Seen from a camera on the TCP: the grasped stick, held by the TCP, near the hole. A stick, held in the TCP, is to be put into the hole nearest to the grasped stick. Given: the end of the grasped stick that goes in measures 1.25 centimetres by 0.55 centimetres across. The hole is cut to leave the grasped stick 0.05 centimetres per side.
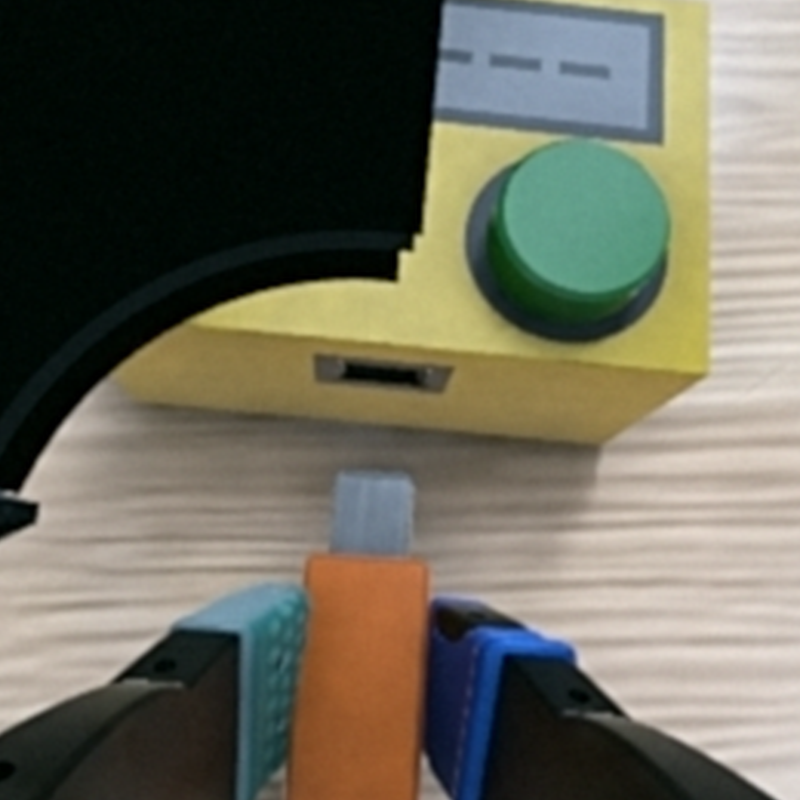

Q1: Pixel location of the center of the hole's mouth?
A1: (381, 374)

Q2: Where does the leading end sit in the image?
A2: (375, 474)

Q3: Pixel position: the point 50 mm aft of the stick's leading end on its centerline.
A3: (353, 792)

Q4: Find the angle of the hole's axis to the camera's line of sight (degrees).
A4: 70 degrees

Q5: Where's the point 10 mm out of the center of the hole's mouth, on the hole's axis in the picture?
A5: (376, 429)

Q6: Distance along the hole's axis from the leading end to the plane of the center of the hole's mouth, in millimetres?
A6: 19.0 mm

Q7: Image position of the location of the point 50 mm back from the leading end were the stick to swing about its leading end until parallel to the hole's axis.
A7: (350, 791)

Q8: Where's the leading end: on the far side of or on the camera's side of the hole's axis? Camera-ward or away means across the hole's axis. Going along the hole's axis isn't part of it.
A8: camera's side

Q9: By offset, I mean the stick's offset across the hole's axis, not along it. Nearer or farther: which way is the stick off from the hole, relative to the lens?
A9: Nearer

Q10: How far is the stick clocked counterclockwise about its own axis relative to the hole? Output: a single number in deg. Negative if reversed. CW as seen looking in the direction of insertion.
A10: +11

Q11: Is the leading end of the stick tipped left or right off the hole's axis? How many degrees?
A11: 0 degrees
